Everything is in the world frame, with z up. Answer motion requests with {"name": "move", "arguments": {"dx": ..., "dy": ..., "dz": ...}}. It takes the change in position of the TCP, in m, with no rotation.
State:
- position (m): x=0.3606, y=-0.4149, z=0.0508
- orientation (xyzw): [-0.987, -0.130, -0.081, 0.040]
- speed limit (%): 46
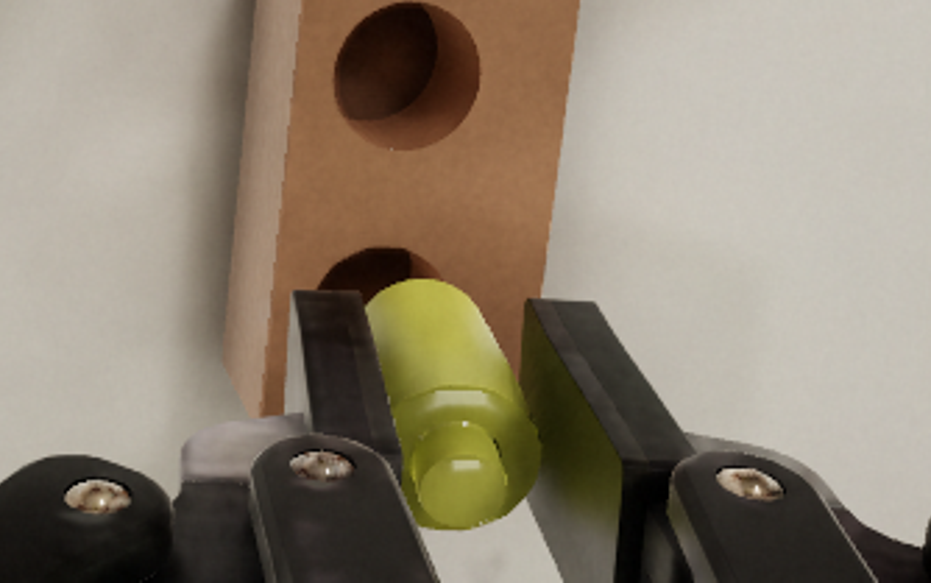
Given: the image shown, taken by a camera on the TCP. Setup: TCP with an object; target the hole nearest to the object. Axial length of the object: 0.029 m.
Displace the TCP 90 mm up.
{"name": "move", "arguments": {"dx": 0.0000, "dy": 0.0000, "dz": 0.0900}}
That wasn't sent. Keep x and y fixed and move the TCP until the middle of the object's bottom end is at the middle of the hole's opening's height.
{"name": "move", "arguments": {"dx": 0.0000, "dy": 0.0000, "dz": -0.0219}}
